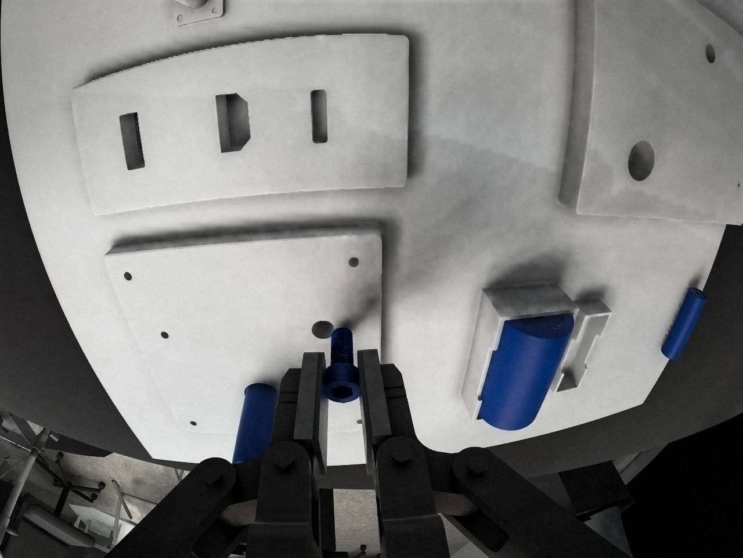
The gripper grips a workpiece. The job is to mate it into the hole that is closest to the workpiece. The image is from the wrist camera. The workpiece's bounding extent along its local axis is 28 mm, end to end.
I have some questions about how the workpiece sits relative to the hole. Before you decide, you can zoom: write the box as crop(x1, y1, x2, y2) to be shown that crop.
crop(280, 300, 380, 400)
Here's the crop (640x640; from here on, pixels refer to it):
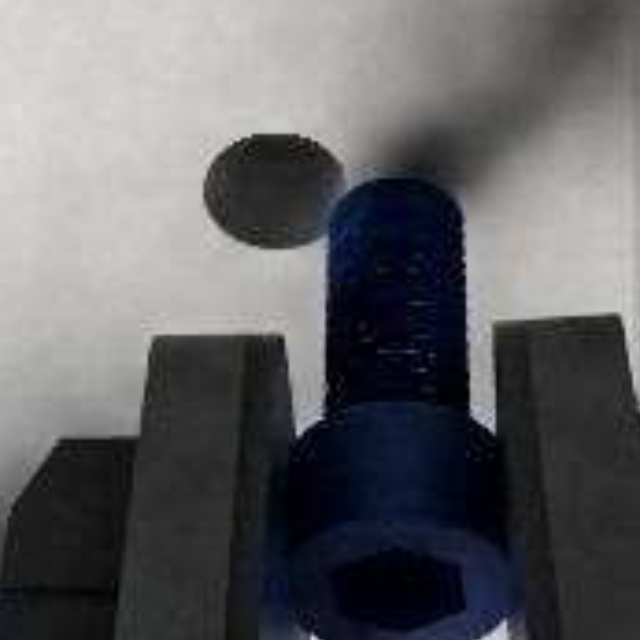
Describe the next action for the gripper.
Tilt the workpiece's back end 5° to the near side, pivoting on its leading end. Move the workpiece 7 mm left. Then slide it straight in.
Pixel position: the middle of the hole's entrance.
x=276, y=193
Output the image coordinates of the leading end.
x=395, y=220
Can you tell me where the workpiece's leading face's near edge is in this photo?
x=396, y=169
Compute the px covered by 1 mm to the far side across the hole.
12.8
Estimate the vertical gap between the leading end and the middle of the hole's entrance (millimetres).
3
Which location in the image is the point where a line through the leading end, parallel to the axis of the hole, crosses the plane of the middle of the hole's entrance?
x=394, y=189
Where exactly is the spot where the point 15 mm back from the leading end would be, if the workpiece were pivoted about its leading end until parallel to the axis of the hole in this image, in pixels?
x=403, y=389
